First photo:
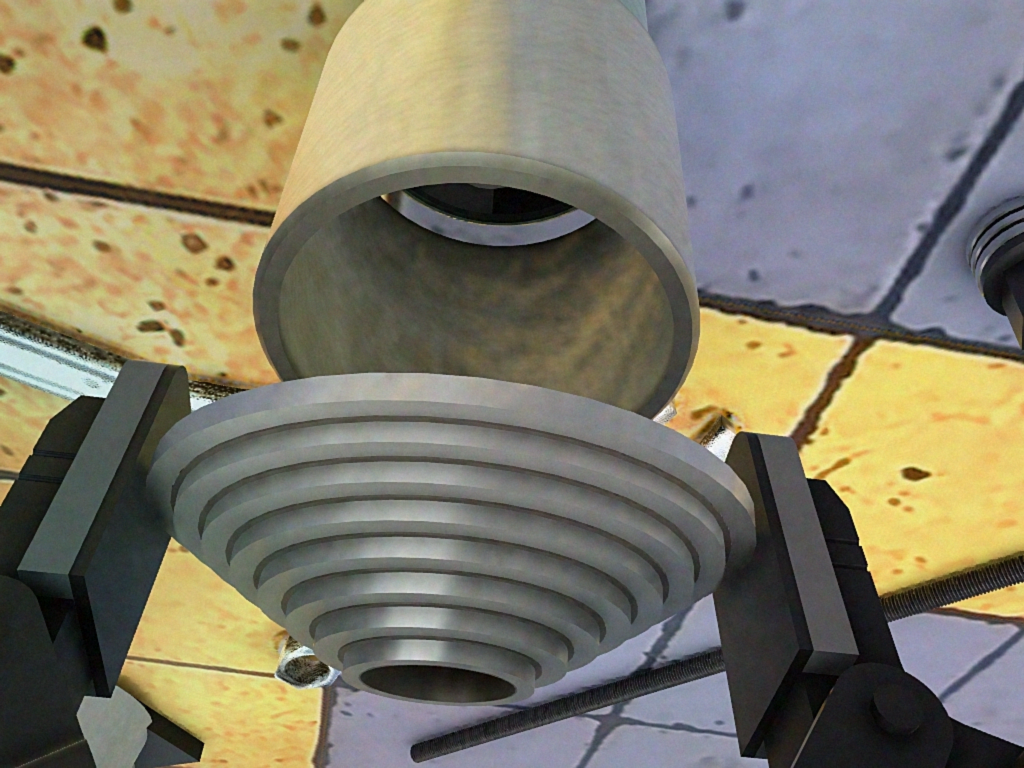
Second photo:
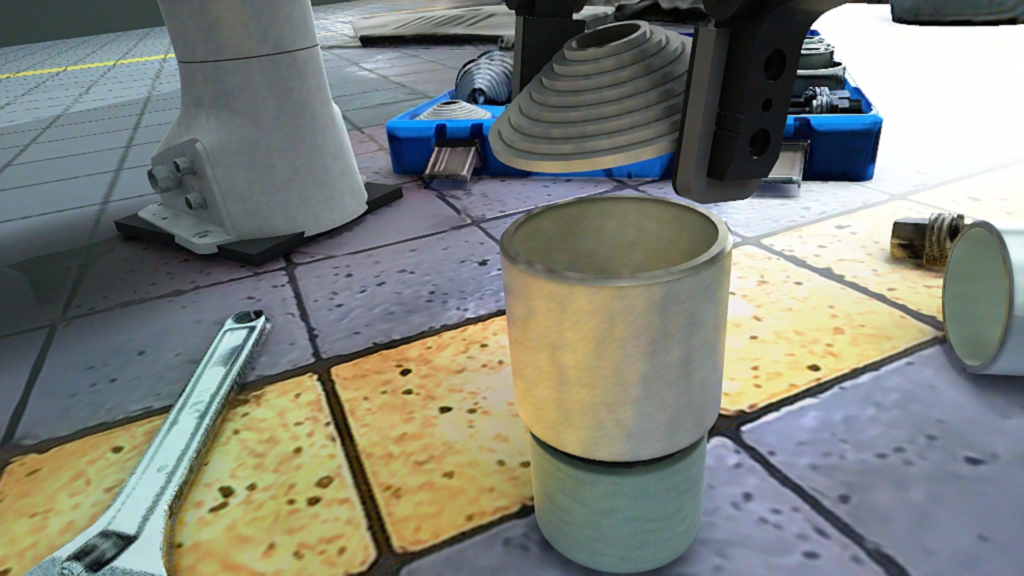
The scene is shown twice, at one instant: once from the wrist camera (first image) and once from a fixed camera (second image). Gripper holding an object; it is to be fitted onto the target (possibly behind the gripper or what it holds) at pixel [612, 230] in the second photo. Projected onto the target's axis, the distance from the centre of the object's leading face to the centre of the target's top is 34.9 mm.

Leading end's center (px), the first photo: (454, 518)
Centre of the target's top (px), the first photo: (475, 345)
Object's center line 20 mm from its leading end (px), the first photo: (438, 676)
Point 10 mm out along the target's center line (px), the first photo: (471, 393)
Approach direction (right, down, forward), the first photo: [0.04, -0.74, 0.67]
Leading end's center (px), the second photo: (620, 111)
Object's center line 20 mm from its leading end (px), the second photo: (606, 39)
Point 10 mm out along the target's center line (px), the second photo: (612, 199)
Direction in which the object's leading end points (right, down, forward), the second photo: [0.27, 0.81, 0.53]
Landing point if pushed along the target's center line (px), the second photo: (621, 227)
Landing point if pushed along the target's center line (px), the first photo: (473, 328)
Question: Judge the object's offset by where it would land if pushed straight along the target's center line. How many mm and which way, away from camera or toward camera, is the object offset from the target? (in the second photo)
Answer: 3 mm away from the camera.
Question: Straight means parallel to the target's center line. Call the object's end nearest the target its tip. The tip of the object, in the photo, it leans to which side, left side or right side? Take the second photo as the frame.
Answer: right
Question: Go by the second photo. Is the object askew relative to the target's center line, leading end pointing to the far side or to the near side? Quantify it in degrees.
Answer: Far side, 8°
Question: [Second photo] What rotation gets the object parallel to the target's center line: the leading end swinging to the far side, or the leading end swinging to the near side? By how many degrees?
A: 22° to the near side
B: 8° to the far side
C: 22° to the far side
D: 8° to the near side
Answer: D
